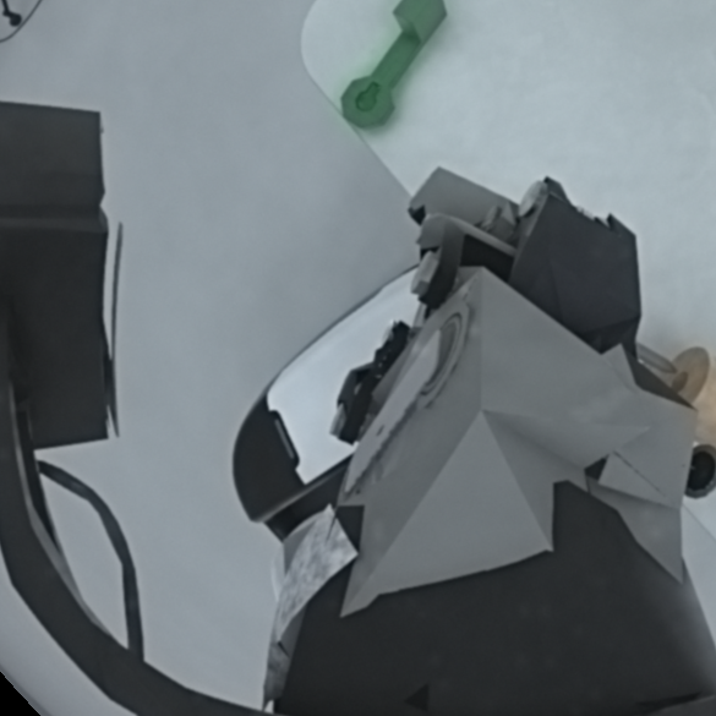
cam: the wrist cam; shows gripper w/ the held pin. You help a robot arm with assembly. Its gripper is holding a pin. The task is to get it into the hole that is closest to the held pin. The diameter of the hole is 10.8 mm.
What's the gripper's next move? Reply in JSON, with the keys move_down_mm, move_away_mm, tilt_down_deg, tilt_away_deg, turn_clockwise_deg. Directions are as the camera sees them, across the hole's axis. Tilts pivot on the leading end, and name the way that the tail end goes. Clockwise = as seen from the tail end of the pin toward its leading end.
{"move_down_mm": 2.9, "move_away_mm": -2.0, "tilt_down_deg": -3, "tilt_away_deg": 7, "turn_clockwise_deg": 0}
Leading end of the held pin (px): (675, 372)
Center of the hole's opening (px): (679, 382)
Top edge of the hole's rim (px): (686, 372)
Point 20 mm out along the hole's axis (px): (645, 360)
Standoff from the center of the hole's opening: 3.3 mm
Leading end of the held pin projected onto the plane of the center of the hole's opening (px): (681, 375)
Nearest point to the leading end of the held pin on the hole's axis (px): (674, 379)
